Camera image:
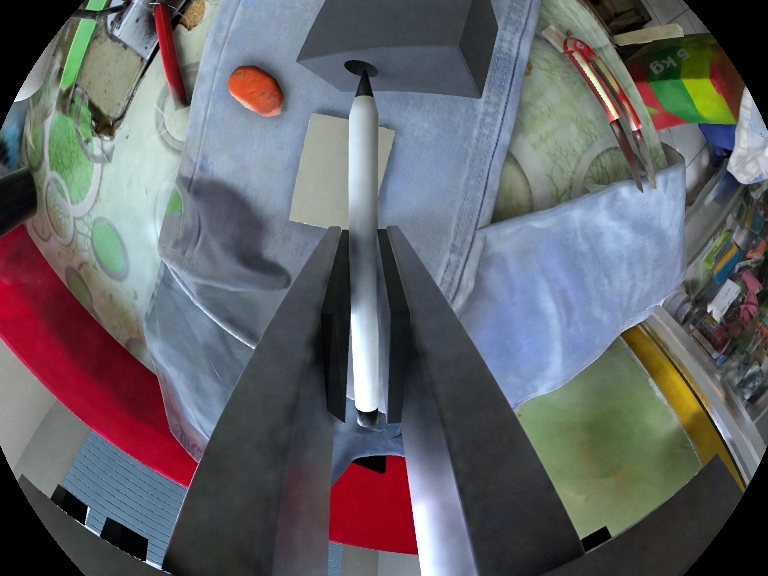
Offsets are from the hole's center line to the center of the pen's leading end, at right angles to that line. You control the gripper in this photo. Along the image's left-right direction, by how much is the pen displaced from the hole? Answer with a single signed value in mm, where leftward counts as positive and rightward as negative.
-1.1 mm
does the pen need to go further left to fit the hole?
yes
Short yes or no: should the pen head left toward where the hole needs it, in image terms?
Yes
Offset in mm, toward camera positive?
4.1 mm
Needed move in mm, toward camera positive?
-4.1 mm
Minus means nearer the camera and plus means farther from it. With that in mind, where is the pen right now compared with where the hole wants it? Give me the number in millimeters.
-4.1 mm
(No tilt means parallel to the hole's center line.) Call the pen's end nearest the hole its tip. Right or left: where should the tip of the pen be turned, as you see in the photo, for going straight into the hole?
right
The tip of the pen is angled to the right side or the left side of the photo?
It is angled to the left side.
